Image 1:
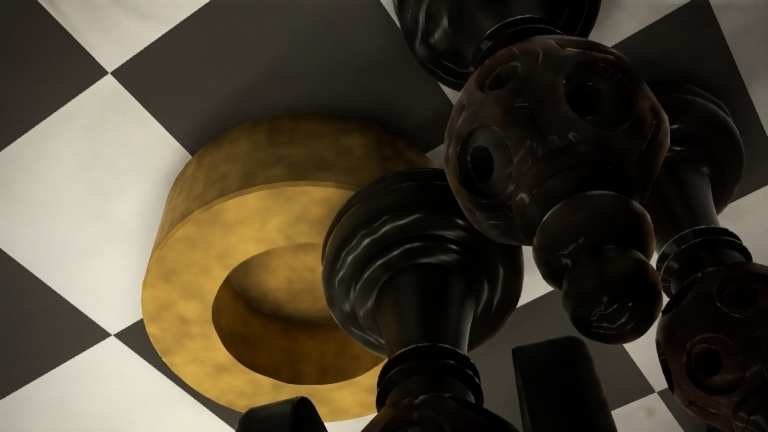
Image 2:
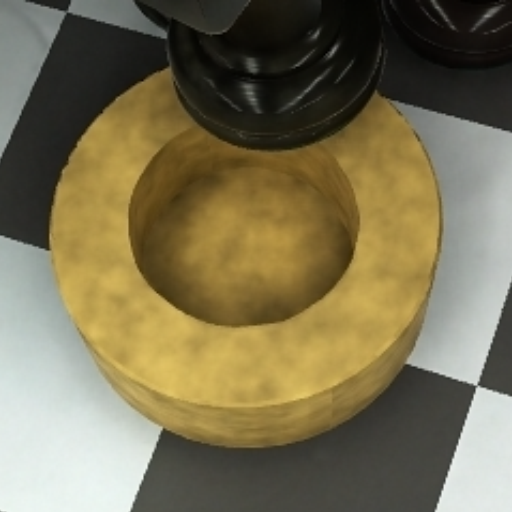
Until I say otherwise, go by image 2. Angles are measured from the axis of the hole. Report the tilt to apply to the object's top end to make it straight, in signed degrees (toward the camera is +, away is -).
+3°
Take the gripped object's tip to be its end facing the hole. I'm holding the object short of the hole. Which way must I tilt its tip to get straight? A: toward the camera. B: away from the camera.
B
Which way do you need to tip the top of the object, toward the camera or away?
toward
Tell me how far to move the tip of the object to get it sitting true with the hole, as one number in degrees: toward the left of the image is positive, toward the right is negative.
5°
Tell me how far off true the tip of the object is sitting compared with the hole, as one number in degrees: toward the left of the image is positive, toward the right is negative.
-5°
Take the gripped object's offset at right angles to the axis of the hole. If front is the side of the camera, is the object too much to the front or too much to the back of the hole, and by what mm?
Too much to the back, 21 mm.
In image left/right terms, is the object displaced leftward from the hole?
No
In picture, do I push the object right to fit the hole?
No
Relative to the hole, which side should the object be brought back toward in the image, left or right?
Left
